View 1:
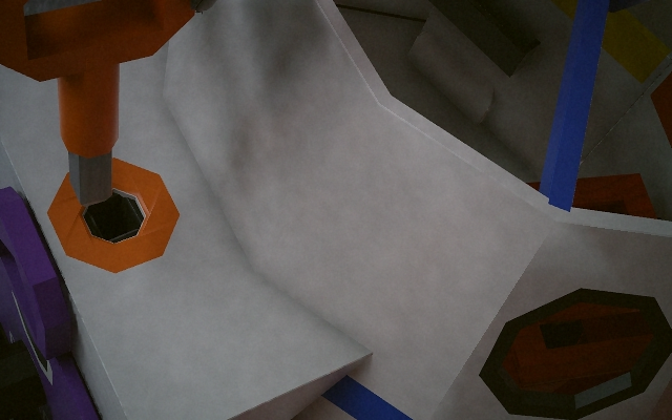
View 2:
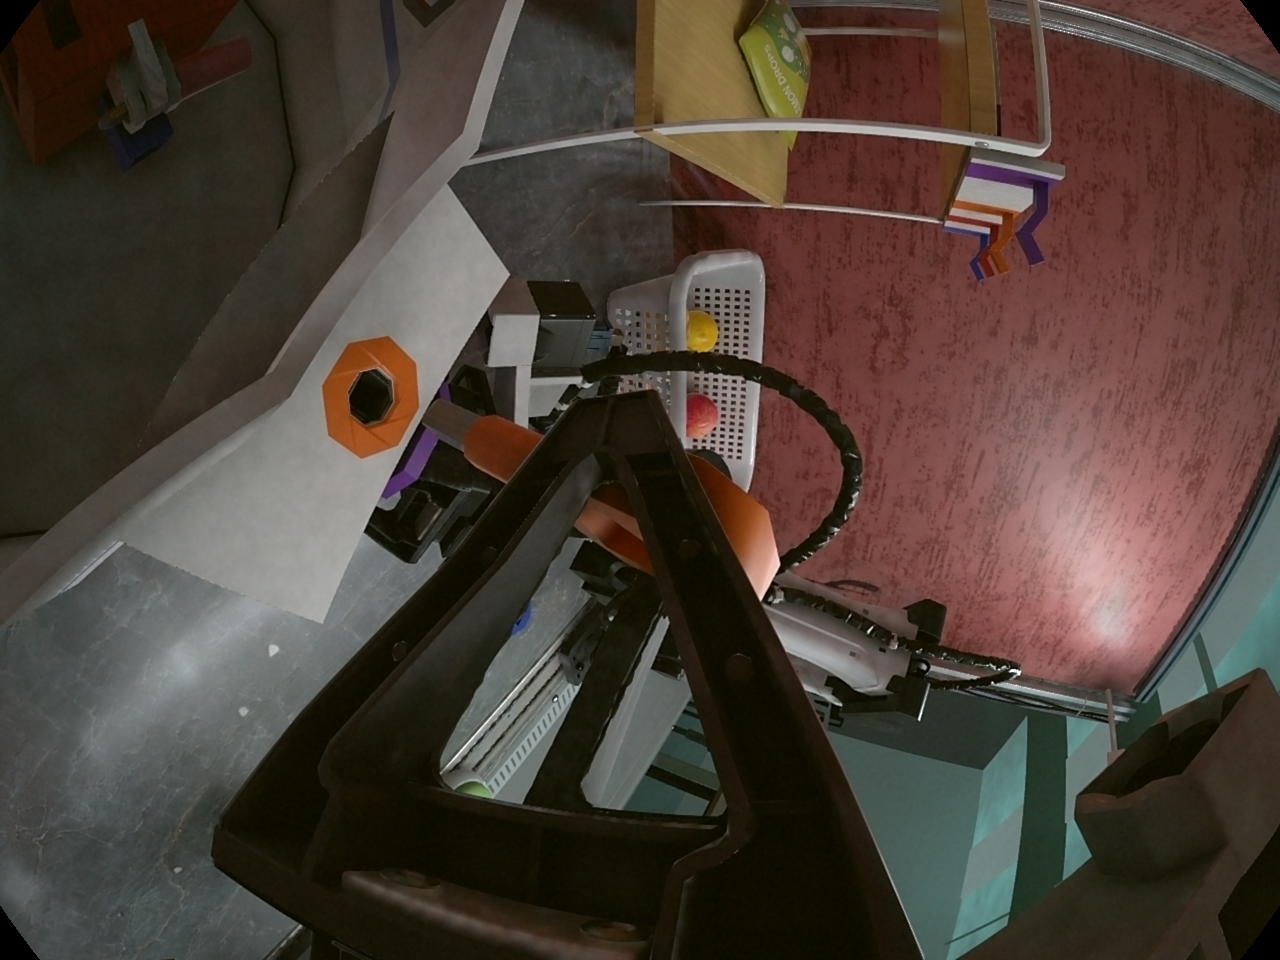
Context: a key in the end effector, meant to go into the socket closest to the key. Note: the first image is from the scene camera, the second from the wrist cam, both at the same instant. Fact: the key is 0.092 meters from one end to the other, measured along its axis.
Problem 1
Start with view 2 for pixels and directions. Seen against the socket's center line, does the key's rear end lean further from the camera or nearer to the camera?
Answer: Nearer

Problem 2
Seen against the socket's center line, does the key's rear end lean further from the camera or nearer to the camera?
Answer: Nearer

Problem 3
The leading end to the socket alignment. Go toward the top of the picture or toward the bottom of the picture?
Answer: Up

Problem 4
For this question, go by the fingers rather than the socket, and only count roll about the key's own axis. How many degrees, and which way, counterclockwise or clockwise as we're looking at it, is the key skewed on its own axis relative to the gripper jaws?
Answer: 7 degrees counterclockwise

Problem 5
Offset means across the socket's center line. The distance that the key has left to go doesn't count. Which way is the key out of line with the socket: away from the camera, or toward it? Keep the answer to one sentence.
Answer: It is out of line away from the camera.

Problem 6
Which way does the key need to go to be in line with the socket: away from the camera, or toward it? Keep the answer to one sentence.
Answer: It needs to go toward the camera.

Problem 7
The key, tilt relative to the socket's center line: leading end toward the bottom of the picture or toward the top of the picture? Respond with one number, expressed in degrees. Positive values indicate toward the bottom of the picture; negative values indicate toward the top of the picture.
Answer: -8

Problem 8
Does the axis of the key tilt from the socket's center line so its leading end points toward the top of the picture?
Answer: Yes
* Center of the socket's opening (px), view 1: (114, 213)
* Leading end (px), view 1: (91, 195)
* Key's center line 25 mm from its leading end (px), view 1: (89, 128)
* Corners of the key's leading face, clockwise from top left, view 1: (72, 189), (99, 181), (109, 202), (82, 209)
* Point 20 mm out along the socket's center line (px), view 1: (118, 177)
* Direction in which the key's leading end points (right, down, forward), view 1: [-0.18, 0.60, 0.78]
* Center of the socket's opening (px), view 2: (373, 397)
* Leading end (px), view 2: (433, 415)
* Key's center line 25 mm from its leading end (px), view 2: (492, 444)
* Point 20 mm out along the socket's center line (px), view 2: (417, 405)
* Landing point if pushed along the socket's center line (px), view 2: (393, 407)
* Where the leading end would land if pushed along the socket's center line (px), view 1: (88, 228)

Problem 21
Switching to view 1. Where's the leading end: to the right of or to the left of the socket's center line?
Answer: Left

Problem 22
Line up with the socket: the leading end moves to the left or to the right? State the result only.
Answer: Right
